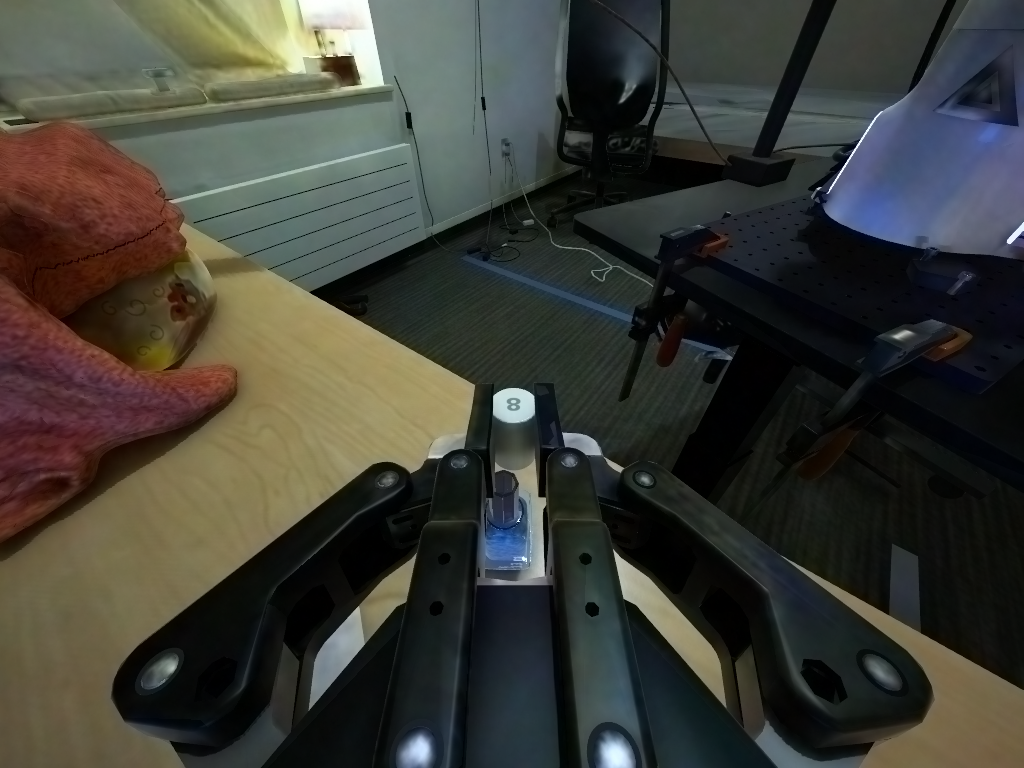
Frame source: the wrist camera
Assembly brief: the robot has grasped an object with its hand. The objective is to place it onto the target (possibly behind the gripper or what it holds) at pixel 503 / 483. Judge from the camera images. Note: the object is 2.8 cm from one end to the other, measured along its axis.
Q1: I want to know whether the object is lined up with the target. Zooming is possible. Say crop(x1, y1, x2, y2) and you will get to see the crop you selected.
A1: crop(440, 390, 590, 540)
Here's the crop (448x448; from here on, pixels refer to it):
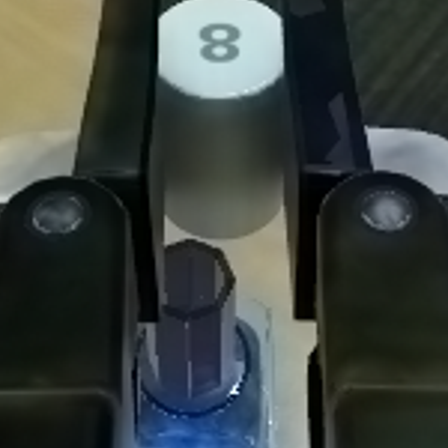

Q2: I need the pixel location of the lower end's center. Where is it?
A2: (220, 183)

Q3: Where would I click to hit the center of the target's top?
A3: (188, 278)

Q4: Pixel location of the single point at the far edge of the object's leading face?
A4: (218, 131)

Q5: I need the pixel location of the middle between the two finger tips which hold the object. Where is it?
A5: (222, 38)

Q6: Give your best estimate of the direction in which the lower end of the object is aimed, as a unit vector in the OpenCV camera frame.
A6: [0.01, 0.72, 0.69]

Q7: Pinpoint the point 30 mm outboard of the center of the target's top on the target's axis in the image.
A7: (182, 152)

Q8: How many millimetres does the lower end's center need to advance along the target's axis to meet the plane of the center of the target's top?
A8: 20.1 mm

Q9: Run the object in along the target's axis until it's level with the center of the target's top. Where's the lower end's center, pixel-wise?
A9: (221, 264)

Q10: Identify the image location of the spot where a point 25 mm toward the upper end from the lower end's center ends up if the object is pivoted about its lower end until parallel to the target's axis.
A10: (220, 58)

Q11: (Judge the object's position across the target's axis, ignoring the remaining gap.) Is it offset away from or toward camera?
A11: Away

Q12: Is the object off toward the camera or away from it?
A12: away
